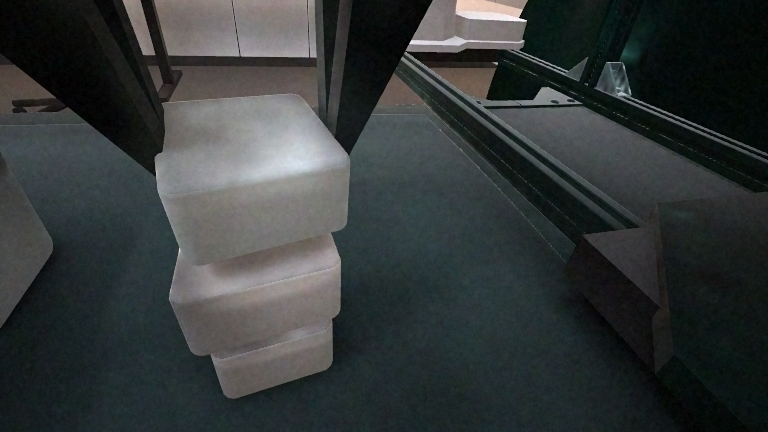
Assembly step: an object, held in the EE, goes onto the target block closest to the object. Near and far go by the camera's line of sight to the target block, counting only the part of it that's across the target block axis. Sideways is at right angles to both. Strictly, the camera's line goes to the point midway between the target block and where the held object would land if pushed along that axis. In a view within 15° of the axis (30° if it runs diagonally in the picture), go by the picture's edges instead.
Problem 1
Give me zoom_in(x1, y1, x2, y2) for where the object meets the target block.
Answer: zoom_in(70, 90, 370, 390)
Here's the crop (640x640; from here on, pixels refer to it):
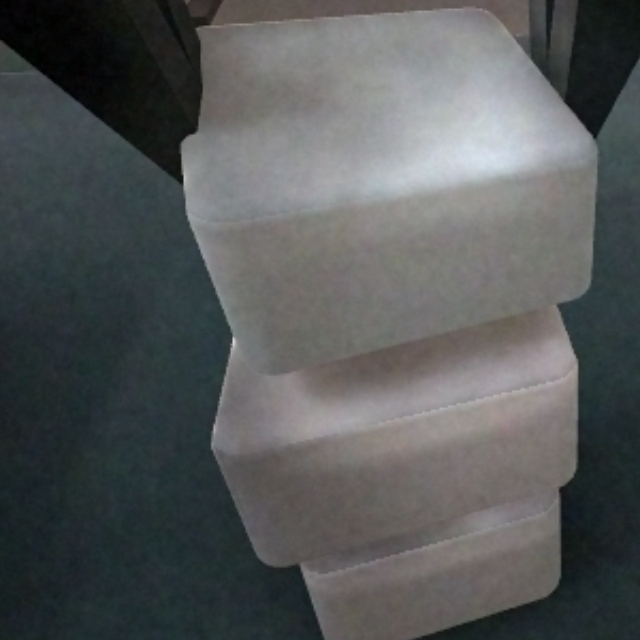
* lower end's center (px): (399, 233)
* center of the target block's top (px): (398, 306)
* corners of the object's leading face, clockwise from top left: (216, 176), (498, 130), (599, 296), (247, 391)
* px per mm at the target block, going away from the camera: 4.6
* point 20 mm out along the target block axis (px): (375, 173)
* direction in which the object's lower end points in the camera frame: [-0.10, 0.74, 0.66]
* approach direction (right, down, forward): [-0.08, 0.81, 0.58]
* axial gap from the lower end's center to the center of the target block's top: 7.9 mm
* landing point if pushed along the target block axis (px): (406, 281)
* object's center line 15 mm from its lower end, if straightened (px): (383, 129)
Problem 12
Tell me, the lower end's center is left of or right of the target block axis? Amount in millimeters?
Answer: 1.6 mm right
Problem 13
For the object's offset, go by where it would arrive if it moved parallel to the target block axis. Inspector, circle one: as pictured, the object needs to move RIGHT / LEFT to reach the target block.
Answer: Left
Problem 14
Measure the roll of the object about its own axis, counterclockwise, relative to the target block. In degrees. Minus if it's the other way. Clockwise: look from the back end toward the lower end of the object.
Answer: 5.9
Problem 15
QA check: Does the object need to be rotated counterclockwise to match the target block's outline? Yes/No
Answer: No
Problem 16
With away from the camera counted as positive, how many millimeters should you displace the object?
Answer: -5.4 mm
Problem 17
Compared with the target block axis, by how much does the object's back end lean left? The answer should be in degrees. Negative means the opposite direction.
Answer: 0.5
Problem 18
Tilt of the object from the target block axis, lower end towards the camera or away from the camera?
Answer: away
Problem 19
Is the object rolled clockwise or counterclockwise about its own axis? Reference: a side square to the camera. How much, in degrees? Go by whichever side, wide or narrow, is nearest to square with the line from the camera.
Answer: 7.1° counterclockwise
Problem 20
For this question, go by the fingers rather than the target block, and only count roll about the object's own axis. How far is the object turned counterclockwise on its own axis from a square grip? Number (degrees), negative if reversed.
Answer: 6.2
